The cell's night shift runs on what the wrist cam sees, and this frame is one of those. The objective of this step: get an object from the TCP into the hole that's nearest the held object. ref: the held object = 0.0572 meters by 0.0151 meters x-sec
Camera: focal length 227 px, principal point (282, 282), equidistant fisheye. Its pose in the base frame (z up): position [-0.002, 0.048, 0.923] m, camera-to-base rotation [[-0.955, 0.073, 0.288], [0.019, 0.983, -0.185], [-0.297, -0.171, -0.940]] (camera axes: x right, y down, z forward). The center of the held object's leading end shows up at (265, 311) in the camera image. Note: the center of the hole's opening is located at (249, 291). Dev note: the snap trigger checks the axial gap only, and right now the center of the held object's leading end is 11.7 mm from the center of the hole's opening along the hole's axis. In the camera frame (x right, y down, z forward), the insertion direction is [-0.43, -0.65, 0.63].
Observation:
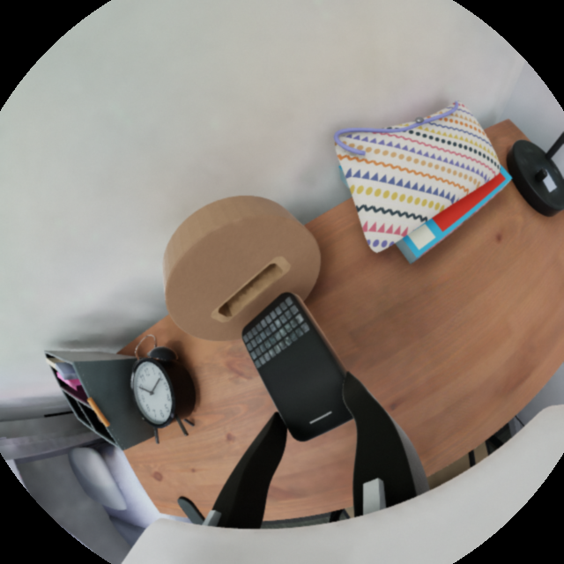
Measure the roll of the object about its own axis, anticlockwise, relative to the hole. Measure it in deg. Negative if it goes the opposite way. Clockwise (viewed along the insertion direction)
10
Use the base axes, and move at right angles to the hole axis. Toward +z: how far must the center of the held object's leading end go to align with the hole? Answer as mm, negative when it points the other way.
15
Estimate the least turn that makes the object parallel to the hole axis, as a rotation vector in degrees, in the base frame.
[7, 4, 2]
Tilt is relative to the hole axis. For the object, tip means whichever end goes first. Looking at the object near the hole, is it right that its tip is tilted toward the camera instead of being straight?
Yes
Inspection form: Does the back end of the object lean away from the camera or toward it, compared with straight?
The back end leans 8° away from the camera.
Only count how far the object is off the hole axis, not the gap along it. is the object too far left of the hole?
no
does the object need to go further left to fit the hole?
yes
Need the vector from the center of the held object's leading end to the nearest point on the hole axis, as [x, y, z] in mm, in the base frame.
[2.0, -5.5, 15.1]
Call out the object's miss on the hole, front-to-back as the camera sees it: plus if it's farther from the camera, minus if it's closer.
+16 mm
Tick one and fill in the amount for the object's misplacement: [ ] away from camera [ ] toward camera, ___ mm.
Away from camera, 16 mm
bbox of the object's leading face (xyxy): [240, 289, 292, 329]
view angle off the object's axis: 64°
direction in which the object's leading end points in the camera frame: [-0.46, -0.73, 0.51]
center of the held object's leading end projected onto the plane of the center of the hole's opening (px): (259, 300)
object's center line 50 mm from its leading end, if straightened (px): (295, 365)
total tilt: 8°
